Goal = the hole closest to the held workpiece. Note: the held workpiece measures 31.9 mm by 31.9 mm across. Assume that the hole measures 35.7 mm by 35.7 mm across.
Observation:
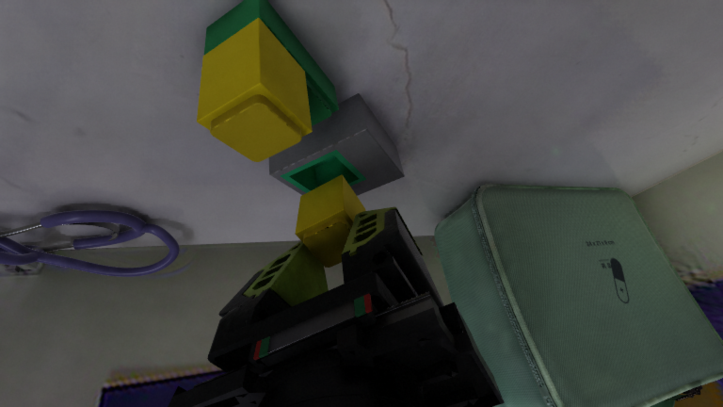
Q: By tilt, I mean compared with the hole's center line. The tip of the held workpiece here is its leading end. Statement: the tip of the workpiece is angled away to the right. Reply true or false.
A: true
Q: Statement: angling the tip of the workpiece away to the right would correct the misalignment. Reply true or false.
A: false
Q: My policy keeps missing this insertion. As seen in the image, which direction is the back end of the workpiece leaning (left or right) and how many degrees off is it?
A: Left, 5 degrees
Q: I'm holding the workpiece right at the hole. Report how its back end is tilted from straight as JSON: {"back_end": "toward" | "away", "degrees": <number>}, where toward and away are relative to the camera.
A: {"back_end": "toward", "degrees": 28}
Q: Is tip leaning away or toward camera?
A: away
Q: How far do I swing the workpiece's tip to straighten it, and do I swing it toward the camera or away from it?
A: 28°, toward the camera
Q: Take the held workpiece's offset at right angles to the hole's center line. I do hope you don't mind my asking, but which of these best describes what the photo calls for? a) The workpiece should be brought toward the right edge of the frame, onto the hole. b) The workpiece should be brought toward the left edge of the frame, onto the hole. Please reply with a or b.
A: b
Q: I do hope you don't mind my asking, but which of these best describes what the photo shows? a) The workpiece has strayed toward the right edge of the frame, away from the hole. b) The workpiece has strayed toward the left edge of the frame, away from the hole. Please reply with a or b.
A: a
